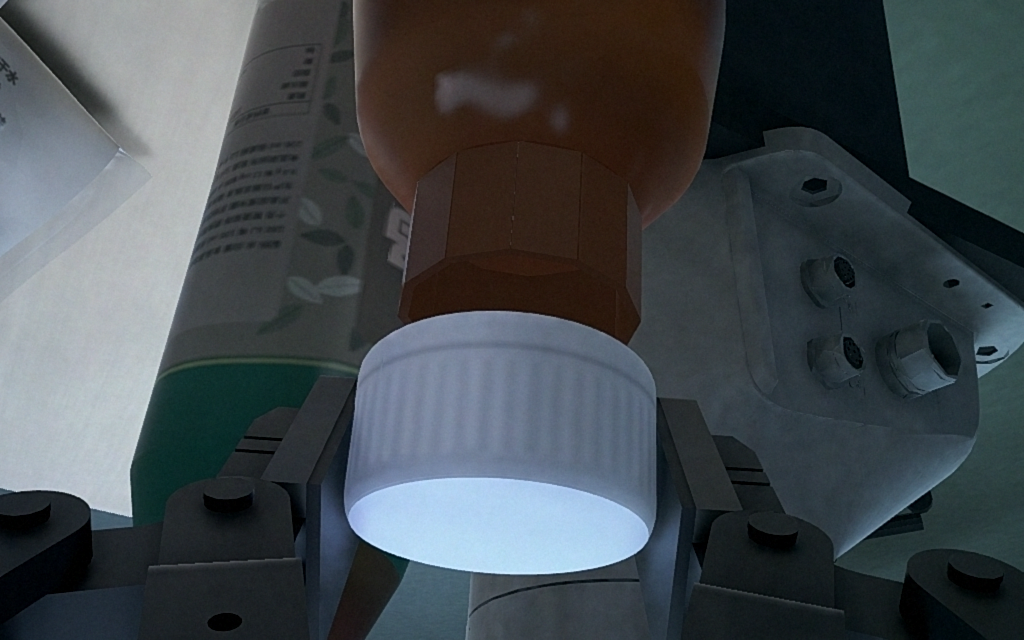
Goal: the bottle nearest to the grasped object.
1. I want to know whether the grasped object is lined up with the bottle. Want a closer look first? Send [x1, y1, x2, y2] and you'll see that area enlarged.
[270, 120, 790, 640]
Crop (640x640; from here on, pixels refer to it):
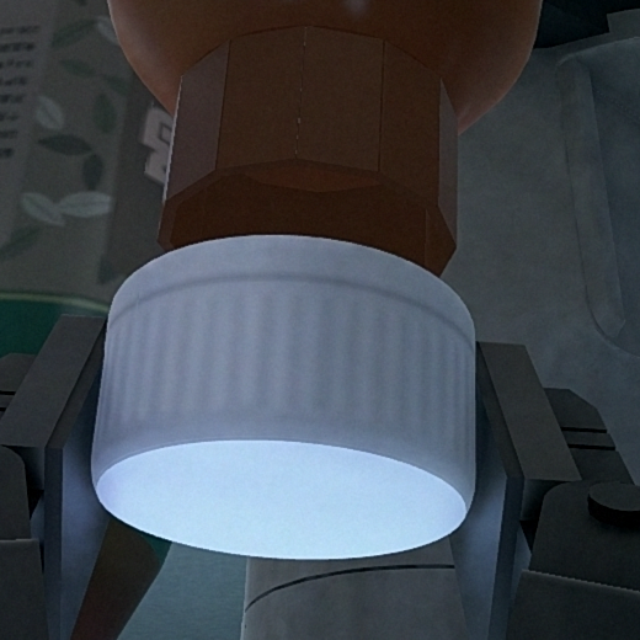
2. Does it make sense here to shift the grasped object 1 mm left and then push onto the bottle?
Not yet. That move goes the wrong way. Swing the grasped object's tail end 2° closer to the camera, pivoting on its leading end. Move the grasped object 1 mm right. Then slide it straight on.
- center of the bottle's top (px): (305, 244)
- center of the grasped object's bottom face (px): (292, 318)
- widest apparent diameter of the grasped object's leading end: 361 px
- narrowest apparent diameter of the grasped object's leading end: 158 px
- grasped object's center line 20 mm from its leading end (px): (281, 498)
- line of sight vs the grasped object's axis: 64°
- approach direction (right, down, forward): [0.06, -0.85, 0.52]
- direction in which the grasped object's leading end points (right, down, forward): [0.05, -0.88, 0.48]
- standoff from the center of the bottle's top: 9 mm
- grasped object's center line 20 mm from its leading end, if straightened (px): (279, 495)
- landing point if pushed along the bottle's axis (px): (298, 243)
